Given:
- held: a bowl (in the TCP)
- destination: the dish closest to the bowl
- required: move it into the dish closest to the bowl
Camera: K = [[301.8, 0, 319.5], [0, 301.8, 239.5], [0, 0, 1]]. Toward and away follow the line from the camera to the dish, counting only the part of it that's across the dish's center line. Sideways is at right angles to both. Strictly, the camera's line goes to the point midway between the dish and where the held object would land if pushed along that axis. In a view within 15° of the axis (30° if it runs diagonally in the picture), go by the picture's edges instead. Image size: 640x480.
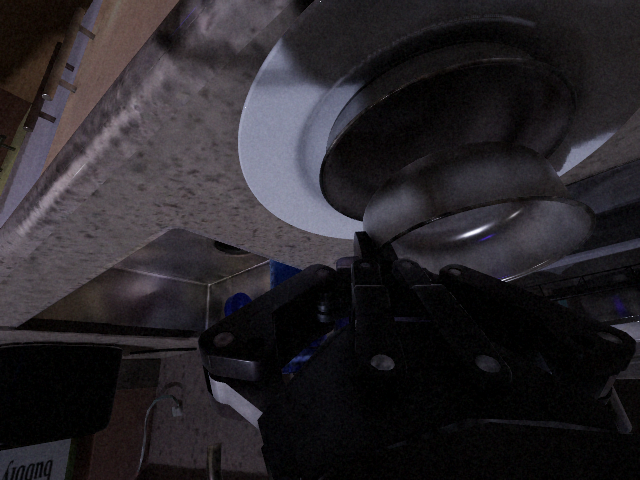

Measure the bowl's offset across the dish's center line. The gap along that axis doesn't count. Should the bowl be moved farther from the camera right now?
No

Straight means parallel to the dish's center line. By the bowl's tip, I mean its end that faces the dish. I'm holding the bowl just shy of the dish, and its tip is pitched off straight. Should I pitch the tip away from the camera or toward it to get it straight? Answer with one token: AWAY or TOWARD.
TOWARD

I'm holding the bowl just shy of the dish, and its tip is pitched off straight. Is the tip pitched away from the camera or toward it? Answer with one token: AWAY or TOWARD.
AWAY
